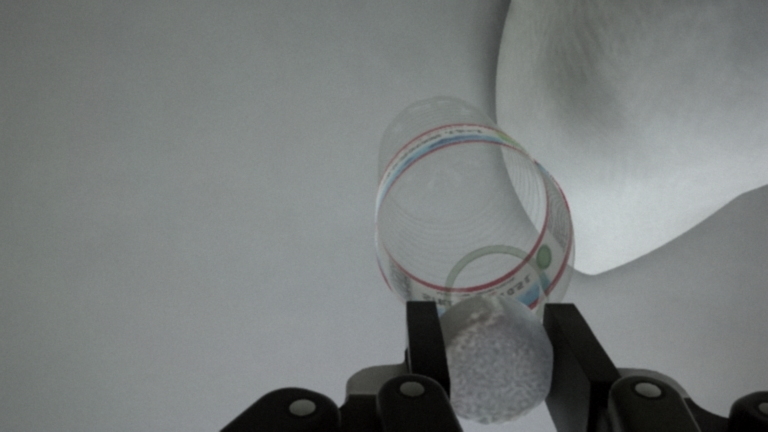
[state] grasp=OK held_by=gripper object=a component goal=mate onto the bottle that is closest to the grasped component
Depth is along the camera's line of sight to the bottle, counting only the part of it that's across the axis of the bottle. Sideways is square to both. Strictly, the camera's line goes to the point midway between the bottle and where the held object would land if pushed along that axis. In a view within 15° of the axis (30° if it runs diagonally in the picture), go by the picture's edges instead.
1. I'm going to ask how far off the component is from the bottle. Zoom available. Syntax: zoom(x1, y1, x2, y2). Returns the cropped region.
zoom(330, 202, 560, 432)
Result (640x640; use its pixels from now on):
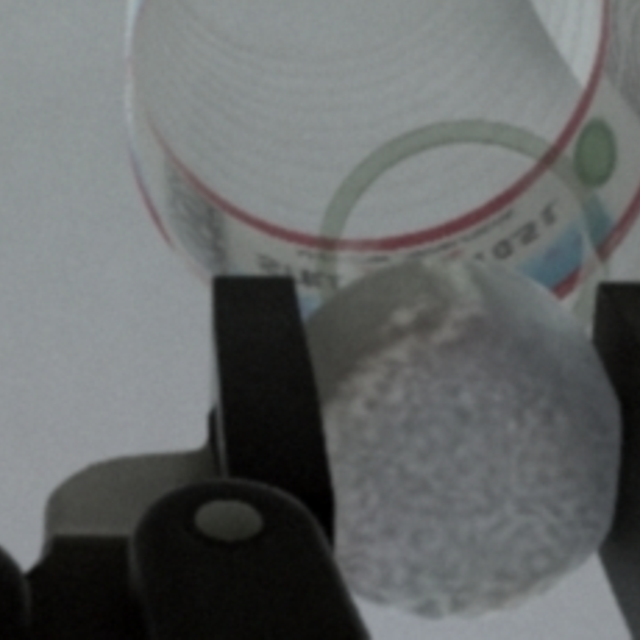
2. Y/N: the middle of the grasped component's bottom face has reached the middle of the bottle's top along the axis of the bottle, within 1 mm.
No
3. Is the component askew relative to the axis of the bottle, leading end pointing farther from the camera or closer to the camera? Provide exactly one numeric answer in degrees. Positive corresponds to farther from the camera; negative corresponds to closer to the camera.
1
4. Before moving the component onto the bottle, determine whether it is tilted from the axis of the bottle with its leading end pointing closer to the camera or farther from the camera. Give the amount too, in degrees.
1° farther
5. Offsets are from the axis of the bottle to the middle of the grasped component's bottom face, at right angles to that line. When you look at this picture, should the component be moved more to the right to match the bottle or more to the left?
right
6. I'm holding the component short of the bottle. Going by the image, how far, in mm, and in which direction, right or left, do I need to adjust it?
6.8 mm, right
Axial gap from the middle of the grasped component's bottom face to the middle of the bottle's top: 0.0103 m
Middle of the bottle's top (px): [482, 307]
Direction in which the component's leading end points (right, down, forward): [-0.01, -0.27, 0.96]
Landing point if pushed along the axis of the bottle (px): [419, 356]
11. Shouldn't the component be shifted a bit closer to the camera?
Yes
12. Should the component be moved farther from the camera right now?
No
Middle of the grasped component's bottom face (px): [436, 410]
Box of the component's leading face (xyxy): [269, 254, 602, 558]
